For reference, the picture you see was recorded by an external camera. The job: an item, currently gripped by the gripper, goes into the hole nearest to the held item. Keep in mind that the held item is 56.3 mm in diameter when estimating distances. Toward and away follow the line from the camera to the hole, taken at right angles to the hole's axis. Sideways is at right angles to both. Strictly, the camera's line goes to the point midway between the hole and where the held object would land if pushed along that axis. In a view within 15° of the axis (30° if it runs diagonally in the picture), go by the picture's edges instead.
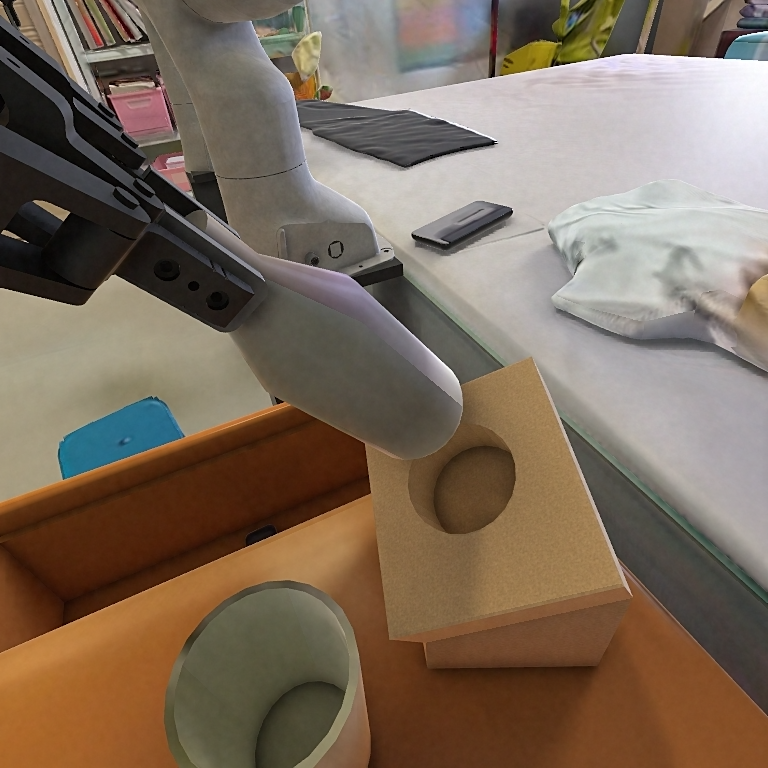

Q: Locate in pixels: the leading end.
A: (420, 413)
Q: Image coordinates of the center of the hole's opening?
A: (458, 475)
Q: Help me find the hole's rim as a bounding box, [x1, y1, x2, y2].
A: [407, 423, 515, 534]
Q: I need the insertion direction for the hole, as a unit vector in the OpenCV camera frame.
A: [0.48, 0.45, 0.75]
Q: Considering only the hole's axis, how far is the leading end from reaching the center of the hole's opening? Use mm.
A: 20 mm
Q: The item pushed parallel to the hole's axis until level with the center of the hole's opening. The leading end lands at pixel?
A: (434, 427)
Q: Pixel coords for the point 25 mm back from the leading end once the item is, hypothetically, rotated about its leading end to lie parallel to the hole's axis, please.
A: (399, 393)
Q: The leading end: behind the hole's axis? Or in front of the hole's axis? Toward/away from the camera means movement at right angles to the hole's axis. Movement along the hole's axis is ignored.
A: behind
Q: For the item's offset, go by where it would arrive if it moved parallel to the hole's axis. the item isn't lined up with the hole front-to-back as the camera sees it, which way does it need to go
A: forward, toward the camera
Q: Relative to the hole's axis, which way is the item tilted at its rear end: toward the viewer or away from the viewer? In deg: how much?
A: 1° away
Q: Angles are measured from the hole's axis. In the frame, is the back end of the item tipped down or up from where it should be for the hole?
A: down
